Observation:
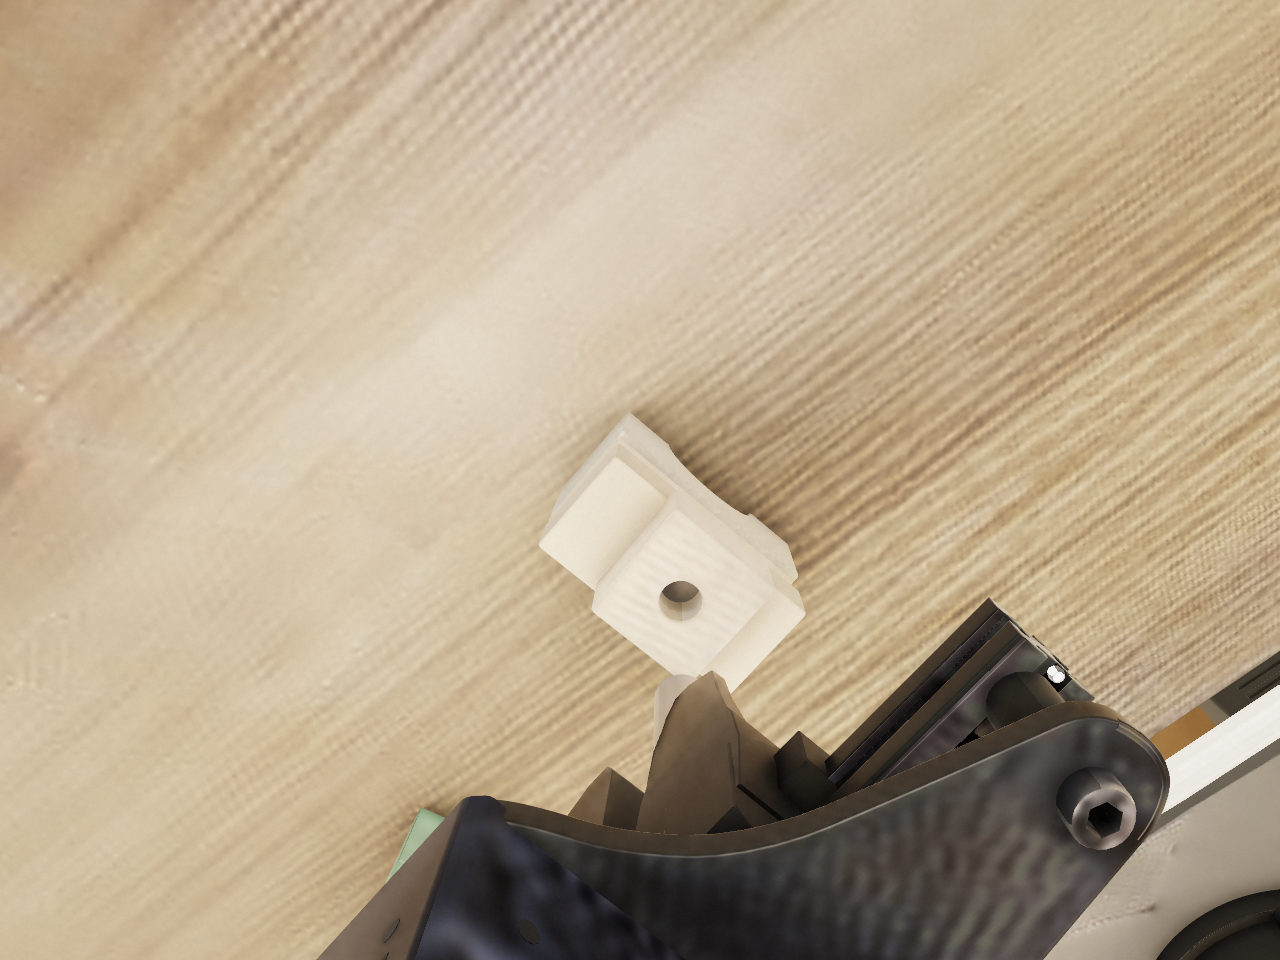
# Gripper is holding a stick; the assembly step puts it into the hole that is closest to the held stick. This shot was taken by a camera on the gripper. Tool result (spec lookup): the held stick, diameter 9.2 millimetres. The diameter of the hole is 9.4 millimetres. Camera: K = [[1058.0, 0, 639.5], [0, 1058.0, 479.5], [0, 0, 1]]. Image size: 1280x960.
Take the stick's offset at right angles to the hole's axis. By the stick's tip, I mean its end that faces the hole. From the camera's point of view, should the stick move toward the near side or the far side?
Toward the far side.
